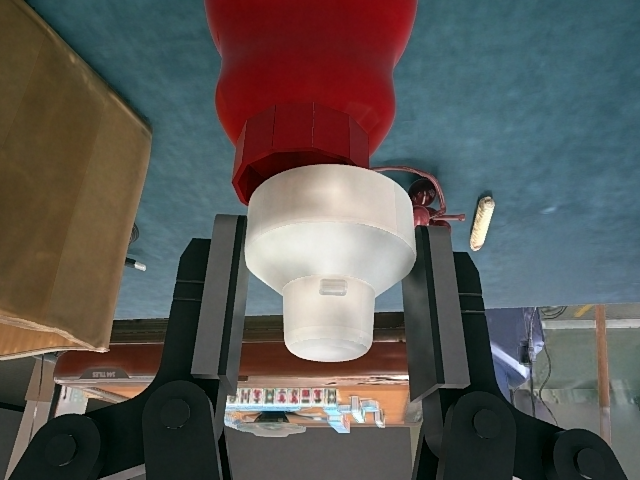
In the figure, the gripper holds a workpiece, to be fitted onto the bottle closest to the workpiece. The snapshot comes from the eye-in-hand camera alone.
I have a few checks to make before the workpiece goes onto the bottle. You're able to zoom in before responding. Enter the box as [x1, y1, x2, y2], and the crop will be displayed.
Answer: [160, 100, 470, 410]
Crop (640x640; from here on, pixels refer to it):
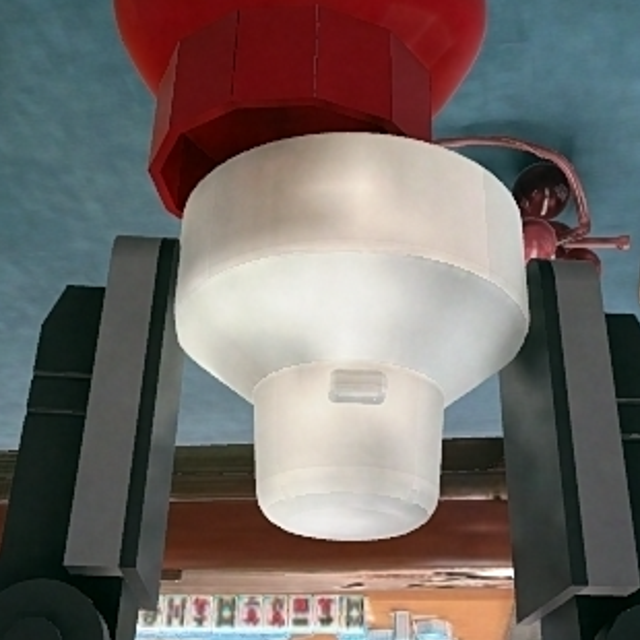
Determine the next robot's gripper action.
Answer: Shift the workpiece 7.5 mm left and 2.1 mm towards the camera. Then guide it straight on.
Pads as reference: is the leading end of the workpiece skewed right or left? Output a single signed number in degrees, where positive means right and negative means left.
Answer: 0
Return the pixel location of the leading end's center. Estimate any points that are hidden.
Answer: (351, 232)
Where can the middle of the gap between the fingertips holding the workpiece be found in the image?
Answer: (349, 323)
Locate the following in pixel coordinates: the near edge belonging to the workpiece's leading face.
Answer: (359, 129)
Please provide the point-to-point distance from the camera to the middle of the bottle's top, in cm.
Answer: 12.2 cm
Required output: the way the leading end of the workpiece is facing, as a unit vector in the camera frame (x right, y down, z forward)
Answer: [0.02, -0.88, 0.47]
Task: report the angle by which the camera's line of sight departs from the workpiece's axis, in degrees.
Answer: 58°
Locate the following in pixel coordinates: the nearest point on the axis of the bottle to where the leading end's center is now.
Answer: (291, 222)
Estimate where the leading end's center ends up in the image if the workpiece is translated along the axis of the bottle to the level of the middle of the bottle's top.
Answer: (351, 197)
